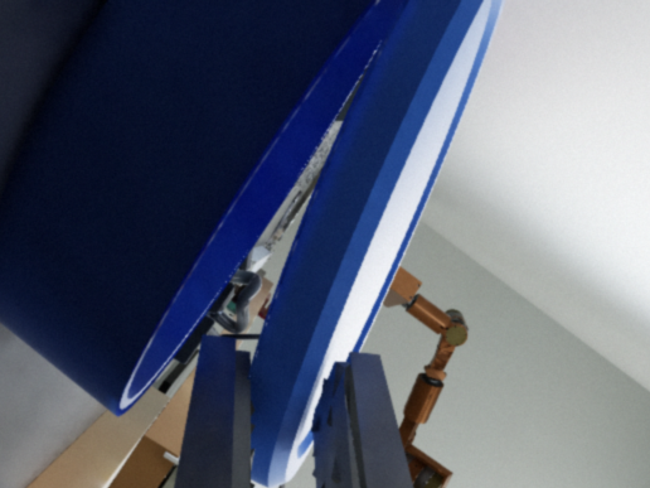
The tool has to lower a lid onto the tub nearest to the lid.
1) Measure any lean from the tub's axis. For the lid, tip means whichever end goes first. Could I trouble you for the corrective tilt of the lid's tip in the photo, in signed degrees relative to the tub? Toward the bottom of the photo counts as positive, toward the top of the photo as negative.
-12°
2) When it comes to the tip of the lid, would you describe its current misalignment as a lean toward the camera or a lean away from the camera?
Away
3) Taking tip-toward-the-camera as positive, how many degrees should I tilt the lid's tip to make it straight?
11 degrees
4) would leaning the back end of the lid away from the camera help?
yes
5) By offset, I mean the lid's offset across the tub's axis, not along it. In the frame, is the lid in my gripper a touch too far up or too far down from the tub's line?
up
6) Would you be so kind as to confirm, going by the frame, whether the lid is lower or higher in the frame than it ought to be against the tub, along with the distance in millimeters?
Higher, 6.2 mm
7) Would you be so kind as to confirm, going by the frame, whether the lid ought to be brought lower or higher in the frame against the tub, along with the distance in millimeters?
Lower, 6.2 mm
